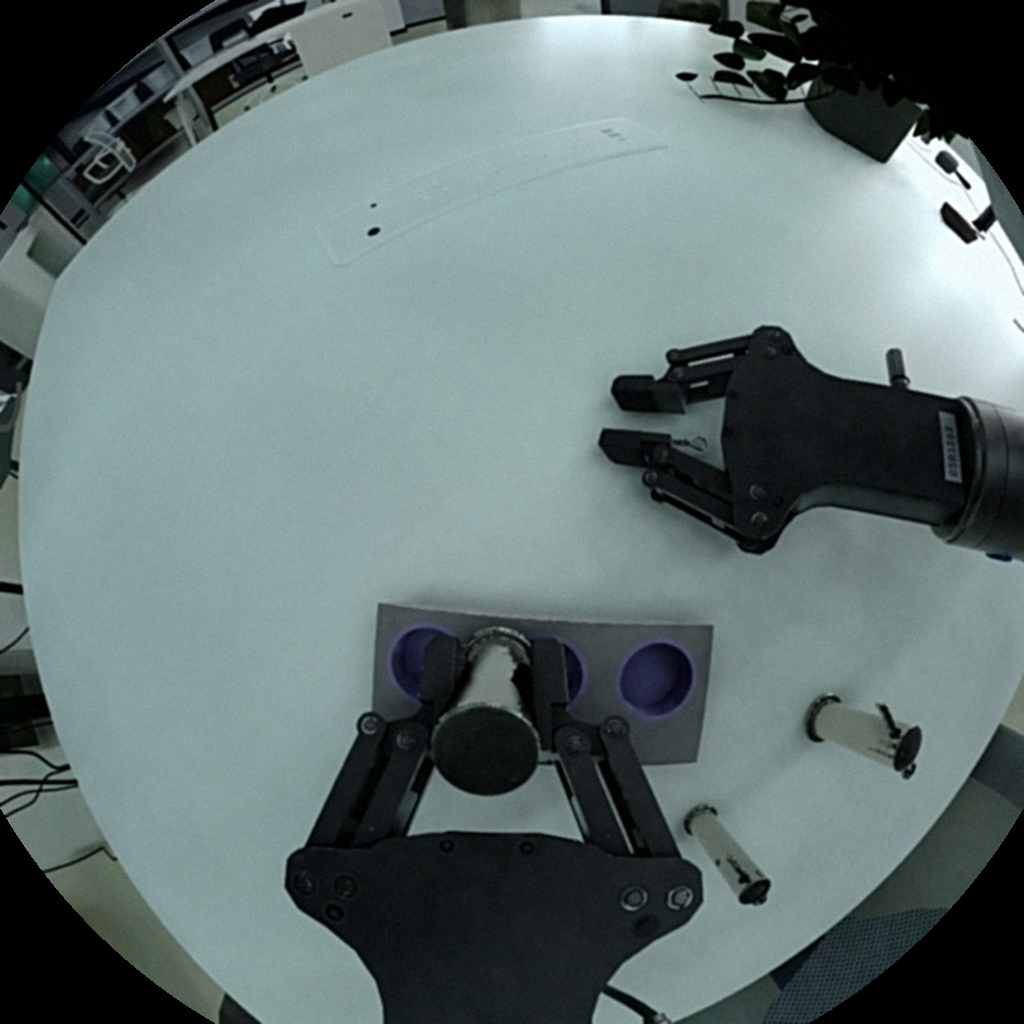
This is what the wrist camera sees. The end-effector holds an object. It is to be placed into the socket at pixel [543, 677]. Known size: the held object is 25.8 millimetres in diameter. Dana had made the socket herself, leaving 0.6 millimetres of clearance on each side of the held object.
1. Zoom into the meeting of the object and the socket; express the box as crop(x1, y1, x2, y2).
crop(420, 520, 700, 800)
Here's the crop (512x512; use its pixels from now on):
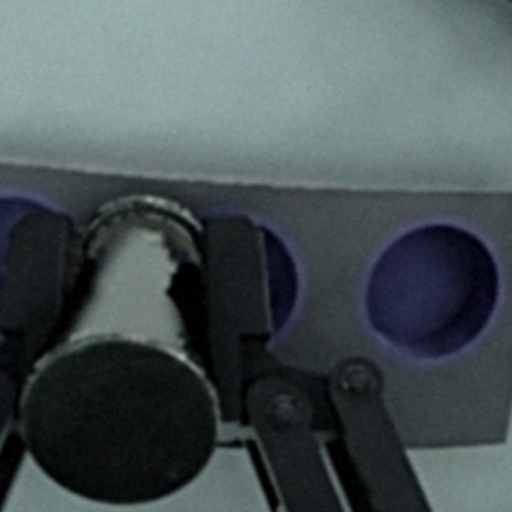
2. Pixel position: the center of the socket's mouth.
[225, 287]
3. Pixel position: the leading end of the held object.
[144, 264]
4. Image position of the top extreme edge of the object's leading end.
[143, 194]
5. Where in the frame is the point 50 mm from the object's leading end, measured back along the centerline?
[127, 370]
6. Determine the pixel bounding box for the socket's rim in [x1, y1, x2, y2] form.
[153, 217, 296, 354]
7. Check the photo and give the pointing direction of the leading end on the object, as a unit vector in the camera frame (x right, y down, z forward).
[0.01, 0.12, 0.99]
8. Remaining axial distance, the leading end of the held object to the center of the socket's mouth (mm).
Unclear from nearly end-on: roughly 1 to 16 mm. A side view would settle it.
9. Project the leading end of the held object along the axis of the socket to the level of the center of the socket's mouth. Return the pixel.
[146, 258]
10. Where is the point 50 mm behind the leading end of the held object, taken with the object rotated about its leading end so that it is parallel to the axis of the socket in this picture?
[107, 340]
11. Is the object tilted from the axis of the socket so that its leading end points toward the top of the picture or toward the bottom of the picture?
Up
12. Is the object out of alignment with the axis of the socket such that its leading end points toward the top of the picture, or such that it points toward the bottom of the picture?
Up
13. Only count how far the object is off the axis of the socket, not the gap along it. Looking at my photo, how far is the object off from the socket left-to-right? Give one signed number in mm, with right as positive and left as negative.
-14.7 mm
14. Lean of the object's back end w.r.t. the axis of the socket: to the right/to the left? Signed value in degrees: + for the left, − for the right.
-3
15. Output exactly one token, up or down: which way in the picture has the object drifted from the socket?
up
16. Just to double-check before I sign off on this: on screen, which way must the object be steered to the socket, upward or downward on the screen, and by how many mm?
Downward, 5.5 mm
